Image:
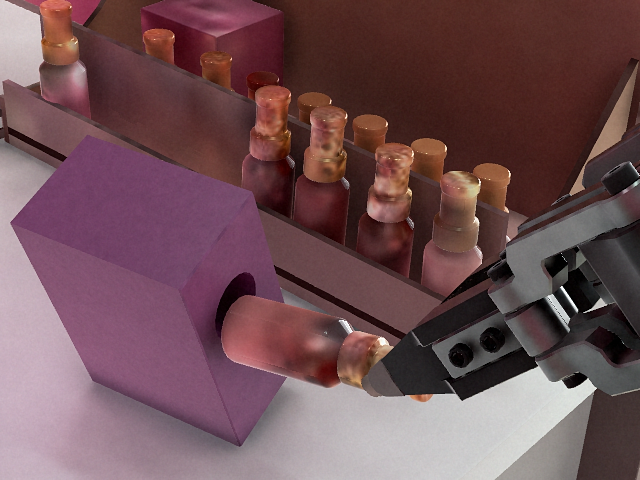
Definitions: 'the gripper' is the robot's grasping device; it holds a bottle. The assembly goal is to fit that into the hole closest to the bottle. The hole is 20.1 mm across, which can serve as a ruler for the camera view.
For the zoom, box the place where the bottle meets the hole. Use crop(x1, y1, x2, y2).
crop(130, 170, 440, 480)
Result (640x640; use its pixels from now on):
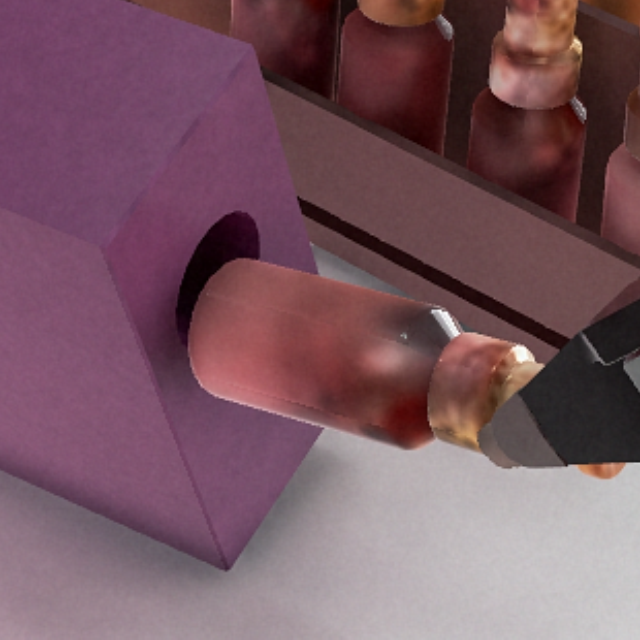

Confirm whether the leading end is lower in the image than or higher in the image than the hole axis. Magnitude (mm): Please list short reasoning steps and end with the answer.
Leading end at (222, 324), hole at (218, 281)
Gap along the axis ≈ 3.6 mm
Pushed straight in, it lands at (200, 315)
Its miss has a component of 37.9 px down in the image
Scale that way ≈ 7.47 px/mm
Offset = 37.9 / 7.47 = 5.1 mm
Final answer: lower, 5.1 mm

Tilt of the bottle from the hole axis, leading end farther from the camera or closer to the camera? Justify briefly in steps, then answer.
If it were straight, the bottle would be seen about 63° from end-on
It's seen about 59° from end-on
Its rear end leans 63 - 59 = 4° closer to the camera, so its leading end points farther from the camera
Final answer: farther

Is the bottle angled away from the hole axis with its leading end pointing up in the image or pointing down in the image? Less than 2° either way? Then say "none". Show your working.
Leading end at (222, 324)
30 mm back along its center line: (416, 375)
If it were straight, that would be at (415, 401)
The difference has a component of 25.1 px up in the image
At about 7.83 px/mm, that's 25.1 / 7.83 = 3.2 mm
Its rear end leans asin(3.2 / 30) = 6° that way, so its leading end points down in the image
Final answer: down
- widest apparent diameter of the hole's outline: 149 px
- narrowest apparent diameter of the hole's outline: 68 px
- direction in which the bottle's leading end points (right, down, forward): [-0.86, -0.18, 0.48]
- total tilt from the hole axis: 8°
